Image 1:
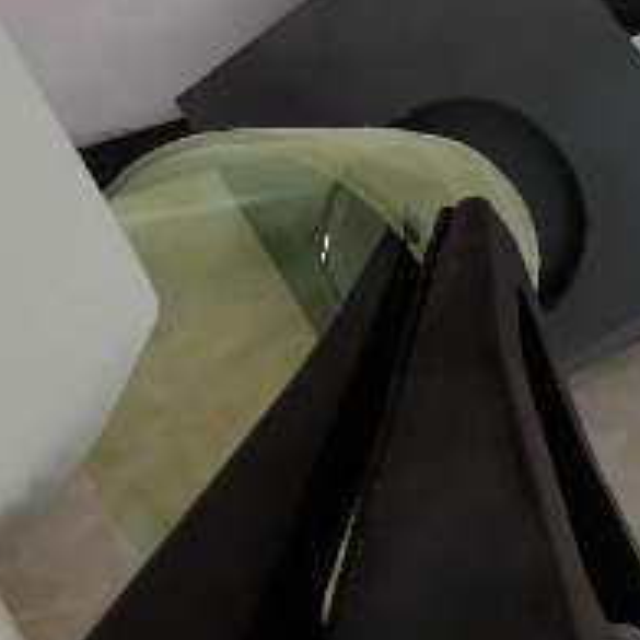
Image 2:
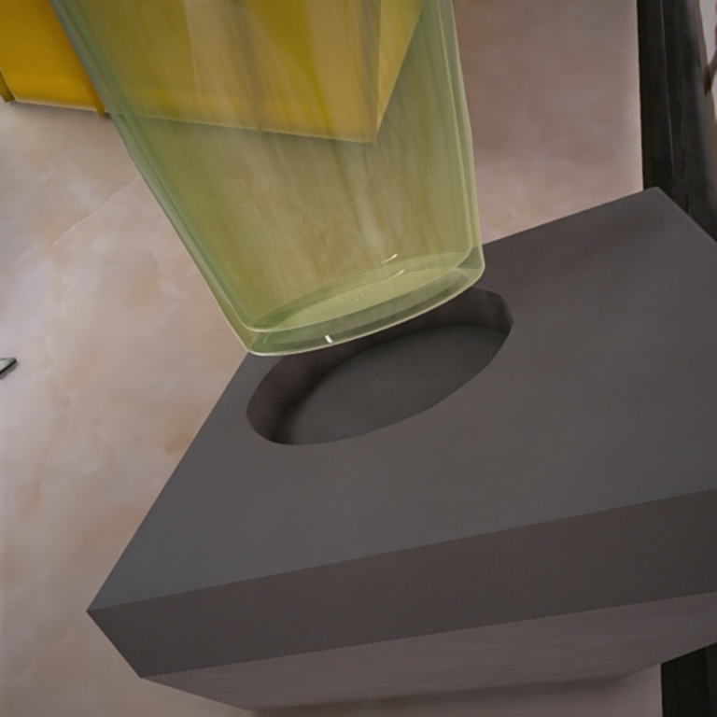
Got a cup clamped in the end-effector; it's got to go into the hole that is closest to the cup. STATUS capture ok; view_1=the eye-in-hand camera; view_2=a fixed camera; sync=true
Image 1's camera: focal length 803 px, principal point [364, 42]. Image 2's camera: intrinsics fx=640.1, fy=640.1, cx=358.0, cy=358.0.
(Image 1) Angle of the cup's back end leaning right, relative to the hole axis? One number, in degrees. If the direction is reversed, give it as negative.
-9
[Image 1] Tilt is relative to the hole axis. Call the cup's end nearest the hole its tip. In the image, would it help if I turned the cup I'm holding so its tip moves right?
No
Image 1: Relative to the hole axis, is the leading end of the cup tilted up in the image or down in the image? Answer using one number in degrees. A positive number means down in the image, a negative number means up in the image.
-4
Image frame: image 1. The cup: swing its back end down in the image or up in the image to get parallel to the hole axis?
Up
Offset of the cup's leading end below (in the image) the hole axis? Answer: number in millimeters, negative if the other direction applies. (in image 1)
7.2
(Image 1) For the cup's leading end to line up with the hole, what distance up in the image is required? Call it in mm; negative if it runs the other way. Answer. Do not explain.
7.2
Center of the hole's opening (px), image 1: [461, 217]
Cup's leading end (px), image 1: [425, 248]
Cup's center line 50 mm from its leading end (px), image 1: [344, 306]
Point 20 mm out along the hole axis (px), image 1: [449, 230]
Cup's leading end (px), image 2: [364, 308]
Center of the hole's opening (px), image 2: [374, 355]
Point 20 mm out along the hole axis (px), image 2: [341, 281]
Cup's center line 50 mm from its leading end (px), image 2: [295, 105]
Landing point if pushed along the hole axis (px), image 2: [376, 336]
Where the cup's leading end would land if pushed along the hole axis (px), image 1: [431, 242]
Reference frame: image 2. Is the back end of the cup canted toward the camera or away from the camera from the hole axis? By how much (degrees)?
Away, 9 degrees
